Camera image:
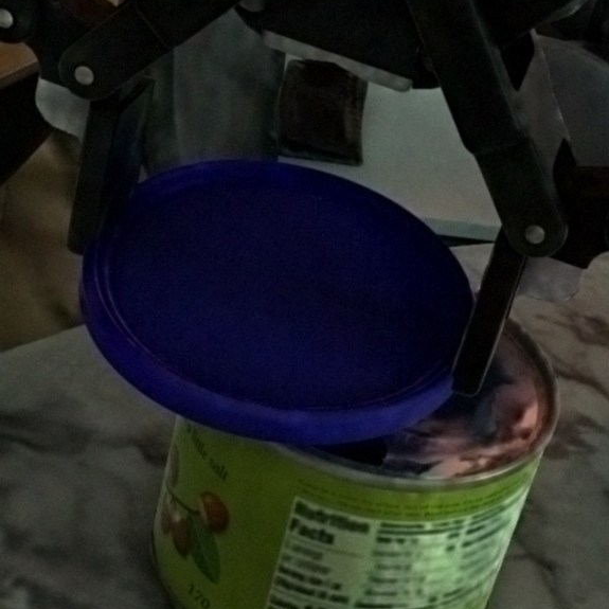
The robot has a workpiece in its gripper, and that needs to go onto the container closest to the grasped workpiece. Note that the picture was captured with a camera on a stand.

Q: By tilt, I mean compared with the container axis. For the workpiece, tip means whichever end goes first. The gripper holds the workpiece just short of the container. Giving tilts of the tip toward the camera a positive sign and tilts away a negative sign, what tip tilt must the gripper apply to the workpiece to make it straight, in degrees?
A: +6°
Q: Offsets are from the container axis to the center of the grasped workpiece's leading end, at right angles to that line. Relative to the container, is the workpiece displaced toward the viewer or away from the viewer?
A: Toward the viewer
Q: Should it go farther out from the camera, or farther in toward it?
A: Farther out from the camera, 2.7 mm.
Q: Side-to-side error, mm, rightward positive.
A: -24.2 mm
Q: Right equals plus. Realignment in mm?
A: 24.2 mm
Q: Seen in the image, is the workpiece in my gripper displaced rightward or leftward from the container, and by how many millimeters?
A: Leftward, 24.2 mm
